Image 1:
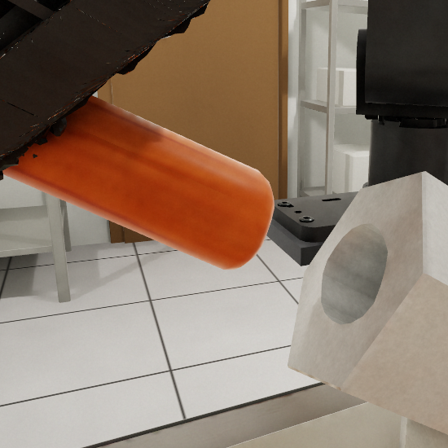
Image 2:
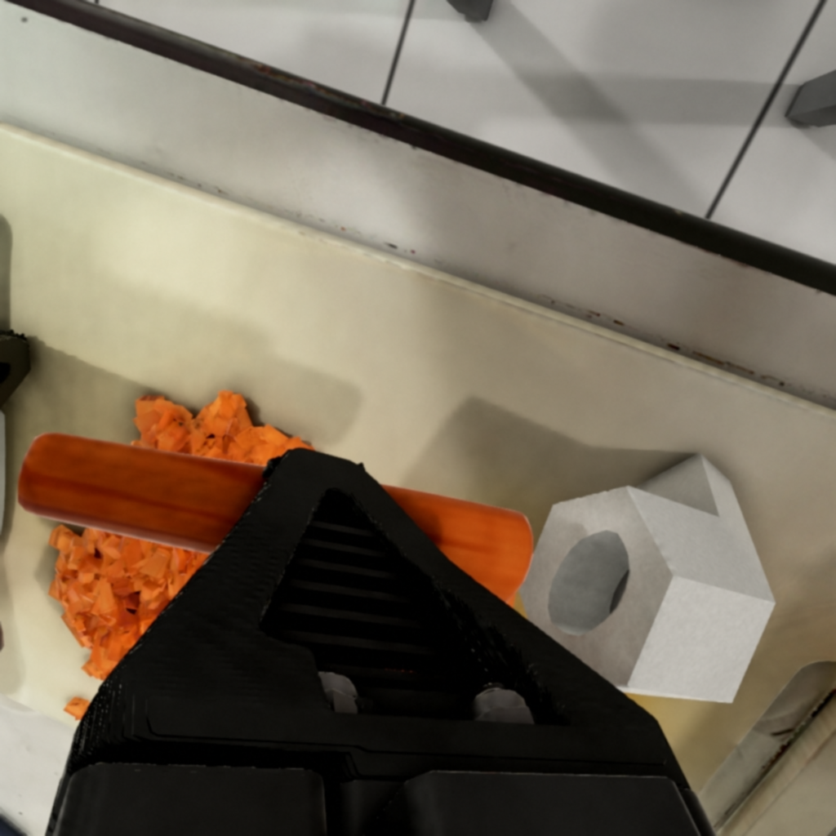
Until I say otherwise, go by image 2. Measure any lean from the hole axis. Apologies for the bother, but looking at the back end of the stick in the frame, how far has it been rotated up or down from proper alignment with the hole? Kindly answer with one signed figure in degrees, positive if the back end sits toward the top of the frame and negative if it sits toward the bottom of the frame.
-2°
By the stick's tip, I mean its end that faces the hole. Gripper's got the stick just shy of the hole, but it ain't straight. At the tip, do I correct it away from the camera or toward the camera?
Away
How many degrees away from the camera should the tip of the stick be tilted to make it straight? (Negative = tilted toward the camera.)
4°
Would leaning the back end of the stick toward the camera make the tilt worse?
No
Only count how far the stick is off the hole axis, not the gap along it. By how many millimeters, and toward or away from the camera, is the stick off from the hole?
1 mm away from the camera.
